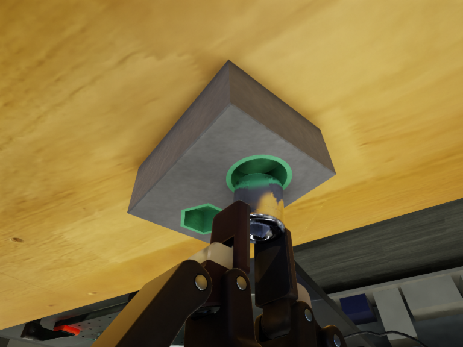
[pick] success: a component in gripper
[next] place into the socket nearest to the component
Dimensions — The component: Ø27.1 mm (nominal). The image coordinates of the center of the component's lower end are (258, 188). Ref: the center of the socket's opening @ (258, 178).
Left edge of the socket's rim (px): (231, 181)
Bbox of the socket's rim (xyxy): [231, 158, 287, 195]
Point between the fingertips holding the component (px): (251, 222)
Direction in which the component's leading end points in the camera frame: [0.08, -0.73, 0.68]
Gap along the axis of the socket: 1.4 mm
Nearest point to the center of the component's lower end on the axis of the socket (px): (259, 180)
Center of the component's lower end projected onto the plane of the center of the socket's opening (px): (258, 187)

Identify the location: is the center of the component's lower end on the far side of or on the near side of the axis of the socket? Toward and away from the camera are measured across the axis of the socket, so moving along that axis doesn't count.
Far side

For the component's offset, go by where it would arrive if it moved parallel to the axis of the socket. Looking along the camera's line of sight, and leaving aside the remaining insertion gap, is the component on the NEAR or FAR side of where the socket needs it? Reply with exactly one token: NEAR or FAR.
FAR

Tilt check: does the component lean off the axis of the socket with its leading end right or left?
Right

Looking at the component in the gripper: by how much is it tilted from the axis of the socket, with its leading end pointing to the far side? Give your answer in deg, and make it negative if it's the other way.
1.1
